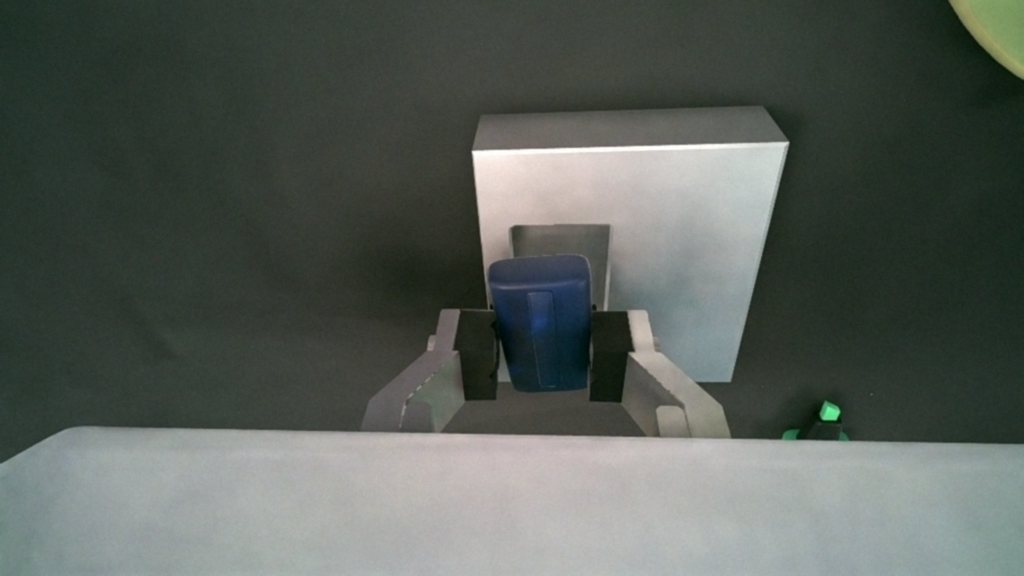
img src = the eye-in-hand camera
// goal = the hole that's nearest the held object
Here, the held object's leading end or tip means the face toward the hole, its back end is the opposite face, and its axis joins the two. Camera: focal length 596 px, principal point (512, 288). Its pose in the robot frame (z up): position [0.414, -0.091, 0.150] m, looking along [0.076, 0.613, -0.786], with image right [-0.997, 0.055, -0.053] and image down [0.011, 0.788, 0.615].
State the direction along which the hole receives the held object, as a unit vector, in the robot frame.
[0.00, 0.00, -1.00]
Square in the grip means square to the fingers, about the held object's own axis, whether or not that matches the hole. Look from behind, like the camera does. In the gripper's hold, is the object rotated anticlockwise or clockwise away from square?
It's rotated anticlockwise by 6 degrees.
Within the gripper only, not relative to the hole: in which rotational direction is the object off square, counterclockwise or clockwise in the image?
Counterclockwise
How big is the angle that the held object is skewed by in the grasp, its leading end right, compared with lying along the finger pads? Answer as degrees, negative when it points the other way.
1
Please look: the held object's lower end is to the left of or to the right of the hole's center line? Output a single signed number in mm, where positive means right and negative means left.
-4.5
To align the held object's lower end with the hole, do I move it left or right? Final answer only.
Right
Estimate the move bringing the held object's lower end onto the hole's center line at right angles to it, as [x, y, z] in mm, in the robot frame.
[-4.5, -4.0, 0.0]
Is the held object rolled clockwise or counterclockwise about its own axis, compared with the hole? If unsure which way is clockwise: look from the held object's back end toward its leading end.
Counterclockwise
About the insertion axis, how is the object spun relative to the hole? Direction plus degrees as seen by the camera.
CCW 4°
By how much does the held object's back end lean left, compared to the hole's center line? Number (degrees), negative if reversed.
0
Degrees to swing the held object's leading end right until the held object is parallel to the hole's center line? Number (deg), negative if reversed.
0
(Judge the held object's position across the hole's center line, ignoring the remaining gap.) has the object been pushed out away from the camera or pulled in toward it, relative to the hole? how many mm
pushed out away from the camera, 4.0 mm
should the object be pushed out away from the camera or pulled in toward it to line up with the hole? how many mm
pulled in toward the camera, 4.0 mm
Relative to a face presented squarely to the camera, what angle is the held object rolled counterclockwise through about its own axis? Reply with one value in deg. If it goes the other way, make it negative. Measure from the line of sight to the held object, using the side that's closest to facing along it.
6
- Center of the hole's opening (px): (560, 286)
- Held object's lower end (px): (544, 311)
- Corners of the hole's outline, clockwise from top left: (507, 225), (613, 223), (607, 340), (515, 340)
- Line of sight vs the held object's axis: 40 degrees
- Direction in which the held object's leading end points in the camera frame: [0.05, -0.61, 0.79]
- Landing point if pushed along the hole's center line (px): (544, 298)
